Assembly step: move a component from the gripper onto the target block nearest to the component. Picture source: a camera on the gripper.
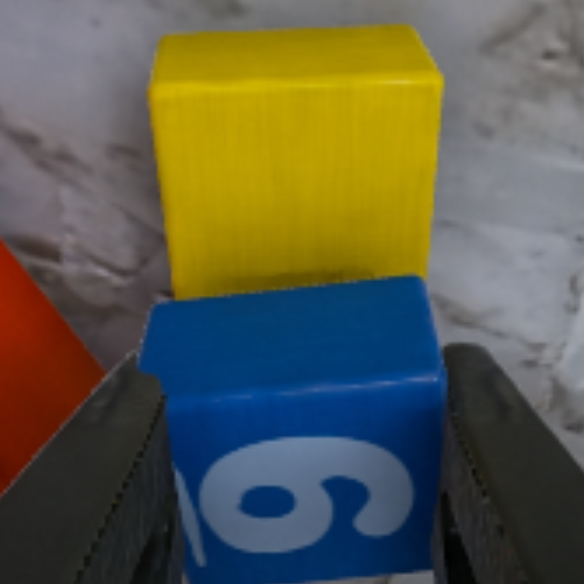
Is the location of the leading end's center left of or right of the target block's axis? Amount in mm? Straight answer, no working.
Left, 2.1 mm

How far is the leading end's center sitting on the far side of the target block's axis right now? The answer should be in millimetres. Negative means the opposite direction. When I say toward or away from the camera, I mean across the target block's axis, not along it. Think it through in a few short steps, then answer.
Leading end at (303, 382), target block at (301, 207)
Gap along the axis ≈ 6.7 mm
Pushed straight on, it lands at (299, 340)
Its miss has a component of 130.6 px farther from the camera
Scale that way ≈ 7.16 px/mm
Offset = 130.6 / 7.16 = 18.2 mm
Final answer: +18.2

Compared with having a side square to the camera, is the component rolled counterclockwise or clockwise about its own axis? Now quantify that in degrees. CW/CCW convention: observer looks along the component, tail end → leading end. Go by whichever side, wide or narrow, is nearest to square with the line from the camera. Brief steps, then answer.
Across its leading end, its midline runs from (178, 395) to (431, 368)
Square to the camera, that would run from (175, 383) to (431, 380)
So it's rolled about 8° counterclockwise
Final answer: Counterclockwise, 8°

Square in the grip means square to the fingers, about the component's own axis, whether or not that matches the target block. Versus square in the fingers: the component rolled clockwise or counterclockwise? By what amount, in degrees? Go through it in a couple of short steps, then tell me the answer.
Across its leading end, its midline runs from (178, 395) to (431, 368)
Square in the fingers, that would run from (175, 384) to (431, 380)
So it's rolled about 7° counterclockwise
Final answer: Counterclockwise, 7°

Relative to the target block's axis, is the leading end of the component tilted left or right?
Right

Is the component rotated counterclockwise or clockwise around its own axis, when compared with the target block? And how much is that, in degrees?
Counterclockwise, 7°

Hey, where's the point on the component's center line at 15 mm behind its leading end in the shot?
(304, 500)

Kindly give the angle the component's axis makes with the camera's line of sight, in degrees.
45°

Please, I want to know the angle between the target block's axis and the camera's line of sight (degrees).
33°

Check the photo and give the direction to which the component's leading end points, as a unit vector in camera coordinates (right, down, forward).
[-0.03, -0.52, 0.85]

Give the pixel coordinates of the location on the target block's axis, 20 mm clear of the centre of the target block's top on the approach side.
(321, 338)

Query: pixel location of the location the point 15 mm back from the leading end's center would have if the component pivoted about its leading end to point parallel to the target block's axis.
(317, 500)
